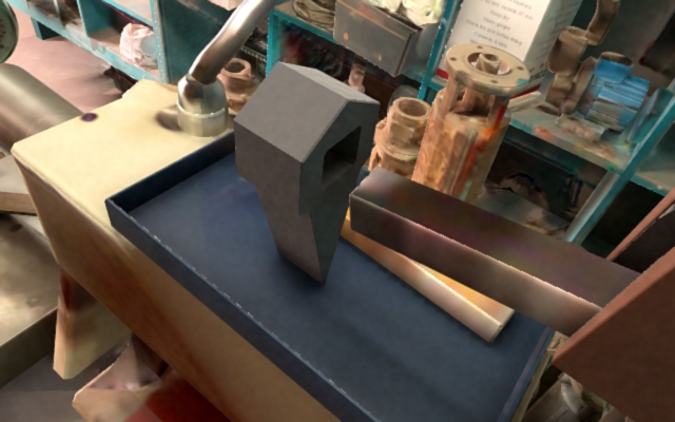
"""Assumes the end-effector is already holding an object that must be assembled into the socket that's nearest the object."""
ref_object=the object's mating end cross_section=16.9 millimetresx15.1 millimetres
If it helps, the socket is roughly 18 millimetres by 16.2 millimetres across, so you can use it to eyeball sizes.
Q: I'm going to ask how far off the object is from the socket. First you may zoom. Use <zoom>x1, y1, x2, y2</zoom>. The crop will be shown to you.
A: <zoom>290, 60, 570, 340</zoom>
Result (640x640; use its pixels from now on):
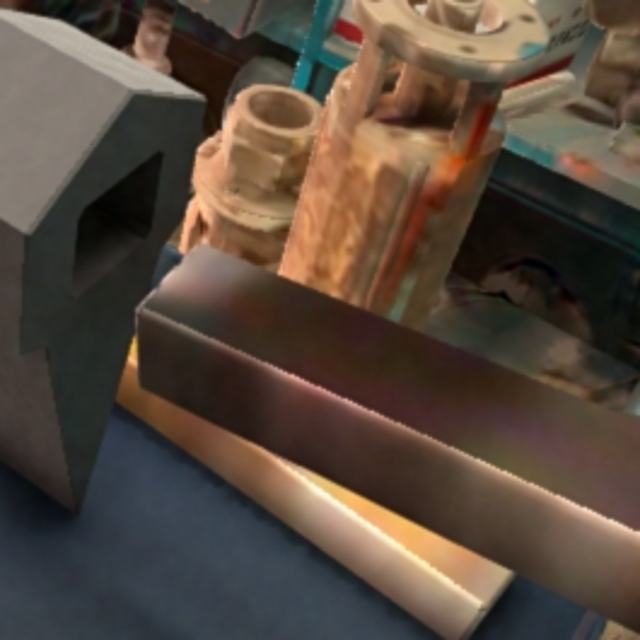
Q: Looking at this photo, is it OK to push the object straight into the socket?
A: Not yet. Tilt the object's rear end 7 deg down in the image and 5 deg farther from the camera, pivoting on its leading end. Turn it 2 deg clockwise, as seen from its rear end. Shift the object 7 mm up in the image and 6 mm closer to the camera. Then guide it straight in.
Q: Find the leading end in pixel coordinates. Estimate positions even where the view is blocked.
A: [164, 312]
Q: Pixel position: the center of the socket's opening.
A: [117, 225]
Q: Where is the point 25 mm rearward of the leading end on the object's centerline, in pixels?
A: [331, 388]
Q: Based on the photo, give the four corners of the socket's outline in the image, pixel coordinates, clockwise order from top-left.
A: [78, 212], [164, 145], [150, 236], [69, 304]
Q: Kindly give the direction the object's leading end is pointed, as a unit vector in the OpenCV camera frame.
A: [-0.81, -0.39, 0.44]
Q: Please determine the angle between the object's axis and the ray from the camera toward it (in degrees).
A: 66
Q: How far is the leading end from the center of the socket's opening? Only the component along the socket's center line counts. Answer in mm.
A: 10 mm
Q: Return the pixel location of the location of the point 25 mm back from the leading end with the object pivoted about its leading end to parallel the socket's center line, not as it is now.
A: [323, 410]
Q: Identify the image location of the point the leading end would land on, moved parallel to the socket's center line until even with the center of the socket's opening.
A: [107, 276]
